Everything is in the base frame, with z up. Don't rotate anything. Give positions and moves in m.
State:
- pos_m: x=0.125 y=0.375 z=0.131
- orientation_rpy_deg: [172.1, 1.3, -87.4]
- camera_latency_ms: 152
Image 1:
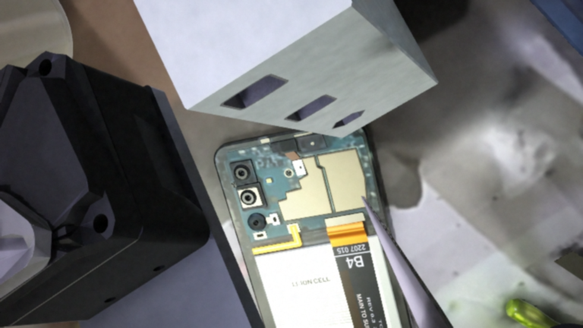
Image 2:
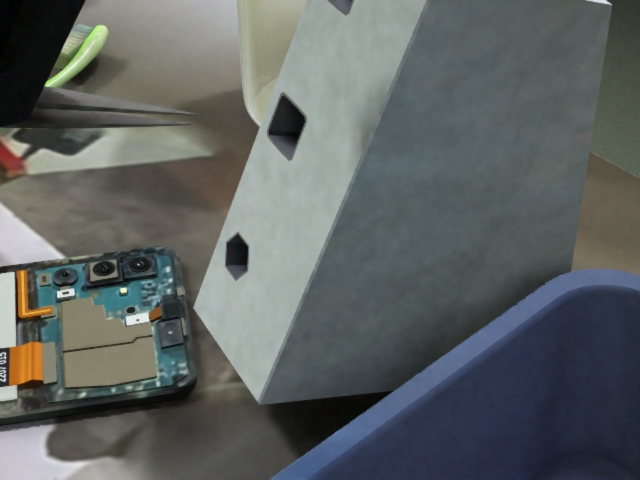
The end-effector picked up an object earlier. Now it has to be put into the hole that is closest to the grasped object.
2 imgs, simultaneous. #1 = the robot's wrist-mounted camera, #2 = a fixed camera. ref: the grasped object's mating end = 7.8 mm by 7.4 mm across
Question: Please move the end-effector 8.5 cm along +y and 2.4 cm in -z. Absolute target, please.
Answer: x=0.125 y=0.460 z=0.107
